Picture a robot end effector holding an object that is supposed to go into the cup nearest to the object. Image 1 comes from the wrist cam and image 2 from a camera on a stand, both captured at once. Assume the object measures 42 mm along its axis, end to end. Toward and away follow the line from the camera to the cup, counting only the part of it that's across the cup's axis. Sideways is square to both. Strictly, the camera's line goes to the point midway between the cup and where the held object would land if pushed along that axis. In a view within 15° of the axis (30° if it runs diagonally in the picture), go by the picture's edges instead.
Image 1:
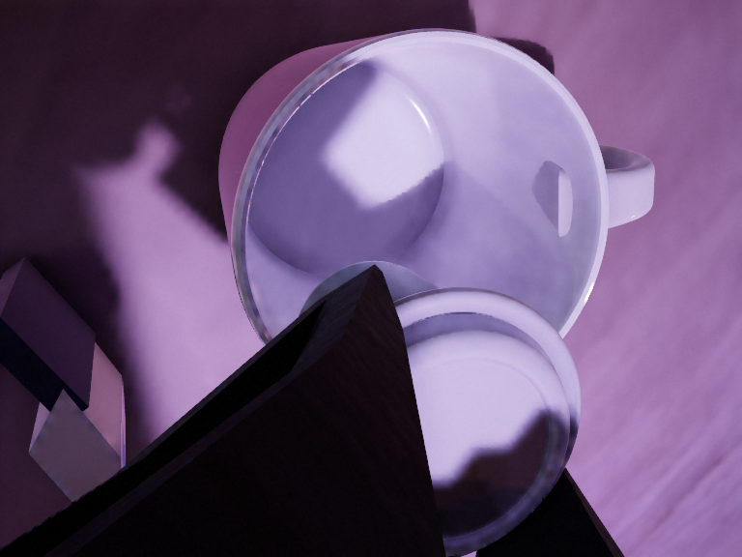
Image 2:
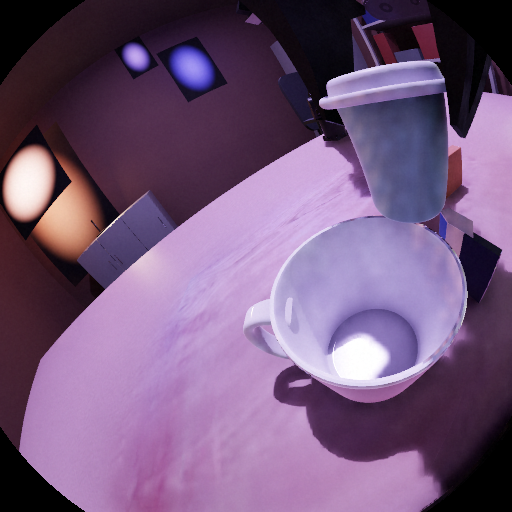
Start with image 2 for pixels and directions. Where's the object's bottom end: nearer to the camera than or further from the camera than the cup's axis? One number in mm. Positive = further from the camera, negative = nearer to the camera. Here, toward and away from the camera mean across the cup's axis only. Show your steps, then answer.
Image 2: leading end at (409, 202), cup at (364, 277)
Image 1: leading end at (365, 328), cup at (434, 239)
Let g be the gap along the axis, d the offset away from image 2's camera, and s the offset to the right in image 2
s ≈ 18.9 mm
In image 2 it looks 20.2 mm out along the axis: 0.64 g + 0.75 d - 0.14 s = 20.2
In image 1 it looks 18.8 mm across the axis (down is positive): 0.89 d + 0.46 s = 18.8
Solving: g = 22.4 mm, d = 11.4 mm
Final answer: 11.4
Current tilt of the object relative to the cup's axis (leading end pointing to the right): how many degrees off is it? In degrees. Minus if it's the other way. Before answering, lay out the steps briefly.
Leading end at (409, 202)
30 mm back along its center line: (392, 109)
If it were straight, that would be at (392, 109)
The difference has a component of 0.5 px to the right
At about 3.43 px/mm, that's 0.5 / 3.43 = 0.1 mm
Its tail end leans asin(0.1 / 30) = 0° that way
Final answer: 0
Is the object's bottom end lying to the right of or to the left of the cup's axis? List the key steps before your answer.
Leading end at (409, 202), cup at (364, 277)
Gap along the axis ≈ 22.2 mm
Pushed straight in, it lands at (410, 251)
Its miss has a component of 47.5 px to the right
Scale that way ≈ 2.51 px/mm
Offset = 47.5 / 2.51 = 18.9 mm
Final answer: Right
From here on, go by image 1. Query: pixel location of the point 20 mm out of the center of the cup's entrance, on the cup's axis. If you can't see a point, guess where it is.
(475, 268)
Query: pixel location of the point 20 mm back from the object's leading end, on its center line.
(403, 378)
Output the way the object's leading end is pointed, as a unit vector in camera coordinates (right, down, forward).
[-0.28, -0.30, 0.91]
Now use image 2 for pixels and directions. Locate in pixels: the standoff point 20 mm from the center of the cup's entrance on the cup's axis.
(356, 235)
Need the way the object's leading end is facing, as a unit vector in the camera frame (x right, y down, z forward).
[0.45, 0.70, 0.55]
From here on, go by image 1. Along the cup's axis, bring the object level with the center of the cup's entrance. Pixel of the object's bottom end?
(334, 287)
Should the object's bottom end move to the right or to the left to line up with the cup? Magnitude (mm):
Right, 20.6 mm
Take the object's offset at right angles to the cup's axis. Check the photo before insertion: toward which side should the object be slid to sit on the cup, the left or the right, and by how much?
The right, 20.6 mm
